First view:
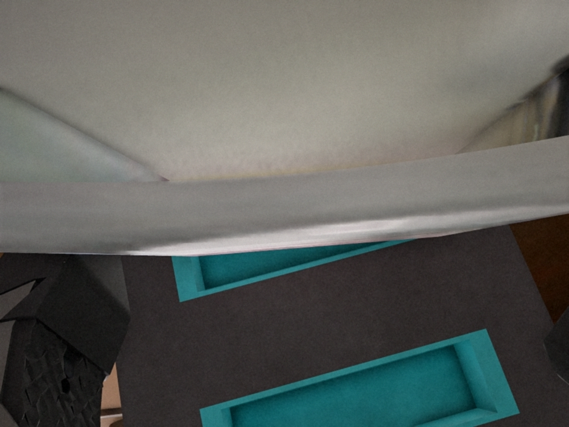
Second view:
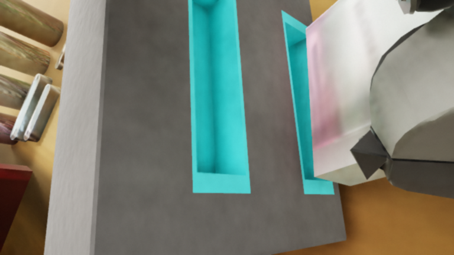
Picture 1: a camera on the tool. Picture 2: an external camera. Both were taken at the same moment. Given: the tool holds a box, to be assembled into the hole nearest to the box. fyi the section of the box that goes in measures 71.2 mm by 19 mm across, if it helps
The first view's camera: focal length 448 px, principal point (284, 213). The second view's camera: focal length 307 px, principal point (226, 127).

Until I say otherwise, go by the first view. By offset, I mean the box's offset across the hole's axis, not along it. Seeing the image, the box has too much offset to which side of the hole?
The right
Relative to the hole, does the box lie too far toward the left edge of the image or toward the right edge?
It lies too far toward the right edge.
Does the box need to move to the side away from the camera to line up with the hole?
No
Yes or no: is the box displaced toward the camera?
No
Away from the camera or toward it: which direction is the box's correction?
Toward the camera.
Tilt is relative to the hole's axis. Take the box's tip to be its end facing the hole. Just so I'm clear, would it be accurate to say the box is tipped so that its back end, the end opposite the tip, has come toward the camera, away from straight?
Yes
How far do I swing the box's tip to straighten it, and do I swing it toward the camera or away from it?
13°, toward the camera
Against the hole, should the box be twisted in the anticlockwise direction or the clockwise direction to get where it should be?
anticlockwise
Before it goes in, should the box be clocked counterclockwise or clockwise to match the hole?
counterclockwise
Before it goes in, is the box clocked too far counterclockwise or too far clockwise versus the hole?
clockwise
